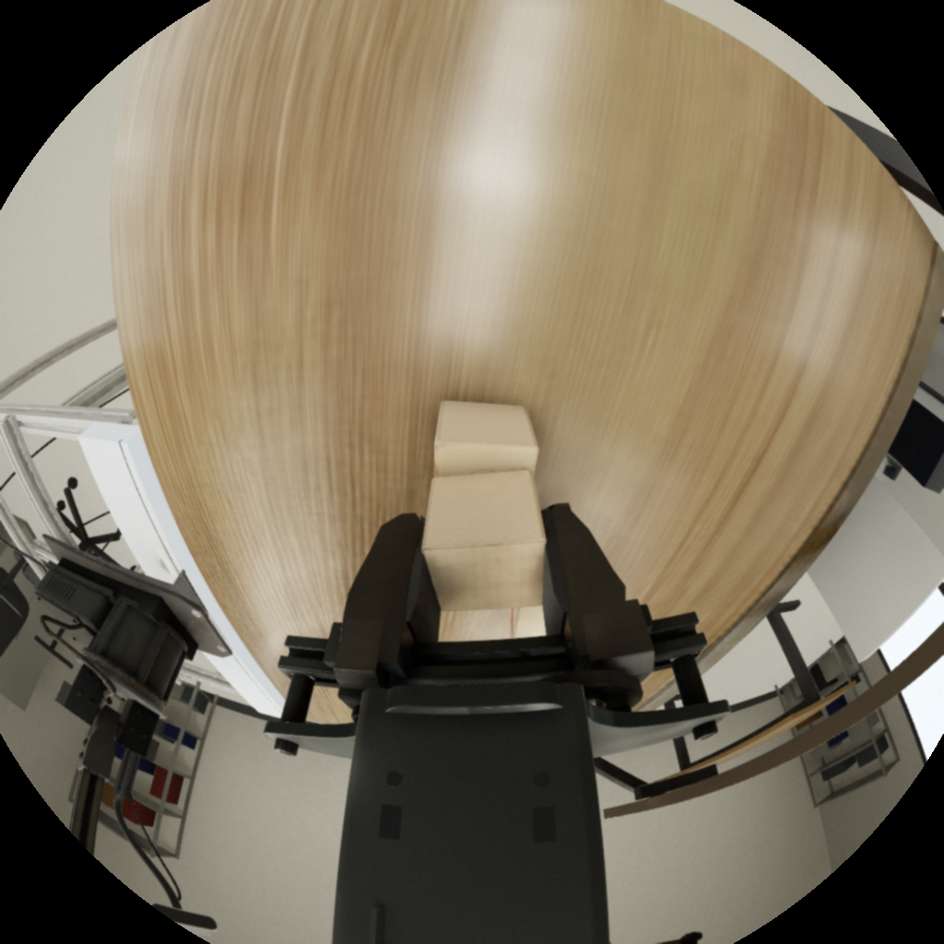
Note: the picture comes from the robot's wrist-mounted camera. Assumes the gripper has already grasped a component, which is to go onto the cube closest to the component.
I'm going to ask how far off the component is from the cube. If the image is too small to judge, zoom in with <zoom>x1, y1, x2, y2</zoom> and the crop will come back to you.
<zoom>360, 390, 610, 640</zoom>
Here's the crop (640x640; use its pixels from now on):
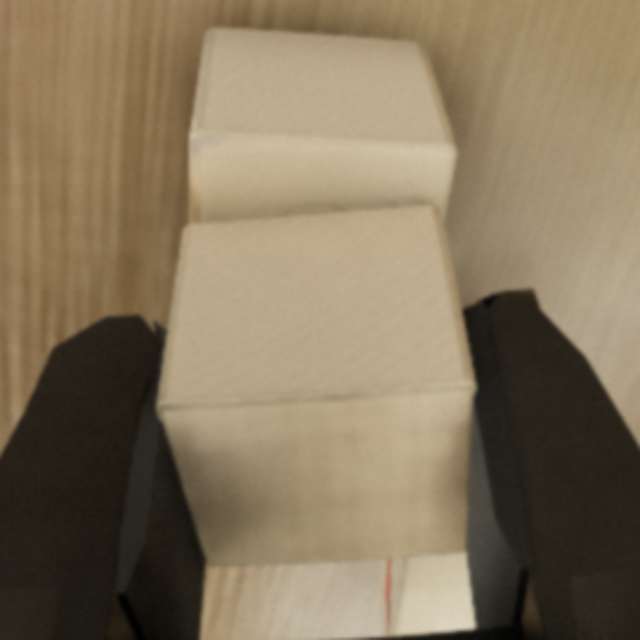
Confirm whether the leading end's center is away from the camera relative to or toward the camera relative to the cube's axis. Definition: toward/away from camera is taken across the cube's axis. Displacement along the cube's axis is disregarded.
away
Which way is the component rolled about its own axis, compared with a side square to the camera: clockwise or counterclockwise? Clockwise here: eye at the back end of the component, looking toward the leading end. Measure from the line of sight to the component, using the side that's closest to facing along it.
counterclockwise
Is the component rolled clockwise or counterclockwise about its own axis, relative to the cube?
counterclockwise
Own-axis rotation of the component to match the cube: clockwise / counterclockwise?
clockwise
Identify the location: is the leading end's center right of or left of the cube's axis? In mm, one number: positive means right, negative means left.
0.3
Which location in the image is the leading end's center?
[322, 307]
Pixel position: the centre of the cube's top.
[316, 243]
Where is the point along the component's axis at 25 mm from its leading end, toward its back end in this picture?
[328, 459]
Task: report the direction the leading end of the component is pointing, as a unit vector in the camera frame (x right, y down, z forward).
[0.00, -0.58, 0.81]
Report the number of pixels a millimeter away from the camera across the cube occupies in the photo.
6.5
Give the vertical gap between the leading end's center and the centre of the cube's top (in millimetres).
1.4 mm
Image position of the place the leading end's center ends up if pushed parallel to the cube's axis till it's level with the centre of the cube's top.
[322, 299]
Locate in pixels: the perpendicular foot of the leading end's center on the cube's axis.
[316, 250]
